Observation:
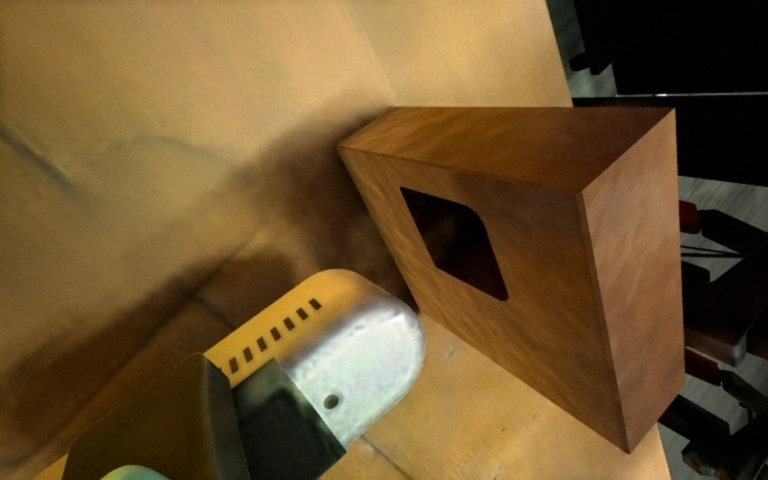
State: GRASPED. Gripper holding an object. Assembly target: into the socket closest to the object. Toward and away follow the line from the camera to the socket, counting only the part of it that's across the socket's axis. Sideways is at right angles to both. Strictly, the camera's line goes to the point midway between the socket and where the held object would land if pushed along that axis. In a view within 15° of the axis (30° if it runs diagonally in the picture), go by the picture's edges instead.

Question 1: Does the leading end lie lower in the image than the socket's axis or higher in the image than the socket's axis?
Lower
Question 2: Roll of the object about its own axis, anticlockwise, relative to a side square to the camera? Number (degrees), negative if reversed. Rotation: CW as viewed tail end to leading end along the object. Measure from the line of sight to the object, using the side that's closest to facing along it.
-31
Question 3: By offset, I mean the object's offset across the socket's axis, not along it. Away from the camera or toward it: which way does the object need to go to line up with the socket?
toward
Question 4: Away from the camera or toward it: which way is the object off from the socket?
away
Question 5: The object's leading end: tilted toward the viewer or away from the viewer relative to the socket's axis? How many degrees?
0 deg
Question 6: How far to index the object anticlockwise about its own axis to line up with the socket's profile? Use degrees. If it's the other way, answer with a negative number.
-8
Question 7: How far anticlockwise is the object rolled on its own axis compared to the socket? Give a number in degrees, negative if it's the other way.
8
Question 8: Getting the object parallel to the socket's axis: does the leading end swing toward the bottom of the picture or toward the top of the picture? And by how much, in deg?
Up, 1 deg
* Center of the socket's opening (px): [452, 243]
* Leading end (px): [394, 301]
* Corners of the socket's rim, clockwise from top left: [397, 185], [478, 208], [512, 307], [435, 267]
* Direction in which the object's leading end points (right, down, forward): [0.77, -0.57, 0.28]
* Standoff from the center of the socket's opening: 17.9 mm
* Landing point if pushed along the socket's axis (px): [454, 251]
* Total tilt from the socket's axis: 1 deg
